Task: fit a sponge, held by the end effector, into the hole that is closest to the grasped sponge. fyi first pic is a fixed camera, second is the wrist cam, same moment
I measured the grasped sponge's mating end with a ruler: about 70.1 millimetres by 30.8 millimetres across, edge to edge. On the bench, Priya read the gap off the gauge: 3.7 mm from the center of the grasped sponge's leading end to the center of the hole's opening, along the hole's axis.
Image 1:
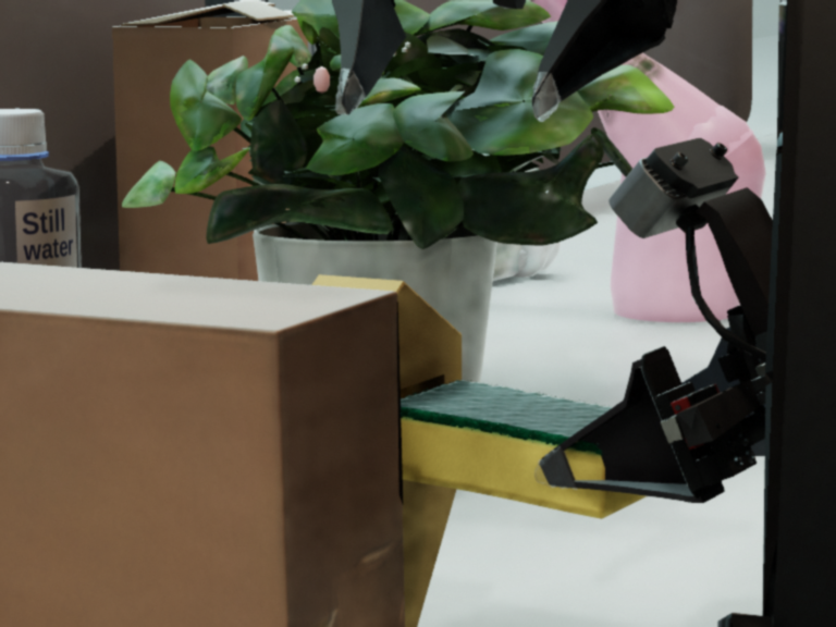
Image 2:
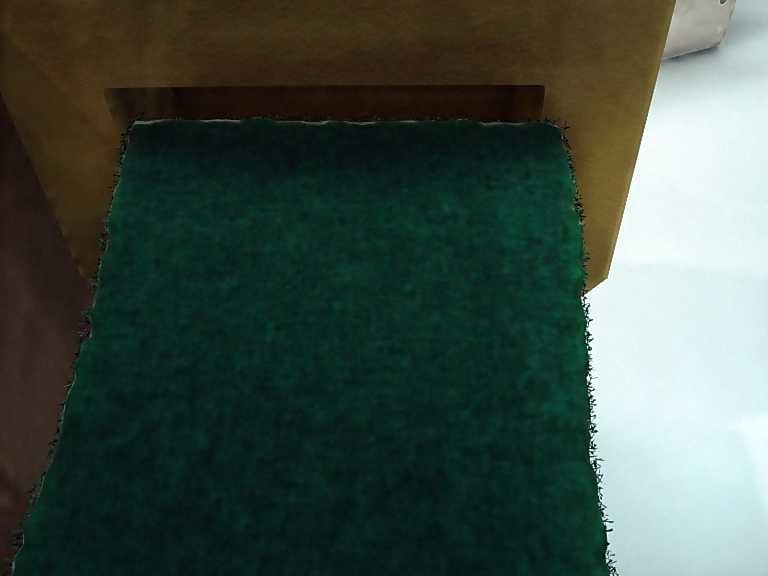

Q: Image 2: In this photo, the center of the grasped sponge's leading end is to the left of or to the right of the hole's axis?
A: Right

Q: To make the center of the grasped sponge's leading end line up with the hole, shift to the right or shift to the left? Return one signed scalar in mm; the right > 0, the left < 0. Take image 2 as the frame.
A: -3.9

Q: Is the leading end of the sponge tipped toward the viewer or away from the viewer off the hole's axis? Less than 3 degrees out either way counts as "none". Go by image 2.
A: Toward

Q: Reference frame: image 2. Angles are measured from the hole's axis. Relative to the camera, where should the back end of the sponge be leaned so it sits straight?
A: Toward the camera

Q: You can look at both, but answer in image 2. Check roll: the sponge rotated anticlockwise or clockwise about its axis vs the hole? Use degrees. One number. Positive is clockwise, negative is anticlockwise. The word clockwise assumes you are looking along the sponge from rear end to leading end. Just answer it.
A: +1

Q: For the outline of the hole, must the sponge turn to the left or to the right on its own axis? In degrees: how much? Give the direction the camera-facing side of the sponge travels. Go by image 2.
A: 1 degree left

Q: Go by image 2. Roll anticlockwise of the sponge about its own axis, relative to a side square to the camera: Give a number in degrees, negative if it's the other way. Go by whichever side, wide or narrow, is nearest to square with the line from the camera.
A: +6

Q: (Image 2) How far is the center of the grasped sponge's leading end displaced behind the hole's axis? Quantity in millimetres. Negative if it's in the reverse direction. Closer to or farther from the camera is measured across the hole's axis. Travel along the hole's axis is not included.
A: -0.5

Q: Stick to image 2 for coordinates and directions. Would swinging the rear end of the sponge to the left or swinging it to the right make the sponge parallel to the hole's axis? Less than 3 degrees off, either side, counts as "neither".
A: neither

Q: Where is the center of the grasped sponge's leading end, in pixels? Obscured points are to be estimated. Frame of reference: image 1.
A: [417, 424]

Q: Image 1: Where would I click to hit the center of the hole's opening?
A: [405, 424]

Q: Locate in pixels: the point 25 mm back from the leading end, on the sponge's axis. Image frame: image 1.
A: [470, 433]

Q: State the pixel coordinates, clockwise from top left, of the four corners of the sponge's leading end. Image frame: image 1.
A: [380, 402], [457, 376], [452, 444], [375, 474]

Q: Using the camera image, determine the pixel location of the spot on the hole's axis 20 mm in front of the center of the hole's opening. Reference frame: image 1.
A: [447, 429]

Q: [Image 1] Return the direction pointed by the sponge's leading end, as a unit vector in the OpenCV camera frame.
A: [-0.88, -0.14, 0.45]

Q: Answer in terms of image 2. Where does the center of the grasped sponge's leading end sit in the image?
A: [350, 176]

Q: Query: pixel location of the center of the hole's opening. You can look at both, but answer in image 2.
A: [328, 161]

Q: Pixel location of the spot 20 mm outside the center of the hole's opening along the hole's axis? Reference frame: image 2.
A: [319, 244]

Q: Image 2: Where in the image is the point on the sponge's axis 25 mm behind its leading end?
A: [341, 294]

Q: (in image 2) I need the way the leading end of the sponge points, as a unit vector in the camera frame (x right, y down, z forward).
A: [0.03, -0.80, 0.60]

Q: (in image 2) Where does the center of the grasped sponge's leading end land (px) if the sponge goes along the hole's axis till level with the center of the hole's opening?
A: [351, 162]

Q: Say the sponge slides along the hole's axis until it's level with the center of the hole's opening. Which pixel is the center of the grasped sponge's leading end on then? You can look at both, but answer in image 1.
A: [410, 423]

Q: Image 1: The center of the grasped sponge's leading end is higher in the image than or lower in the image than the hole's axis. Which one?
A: Higher
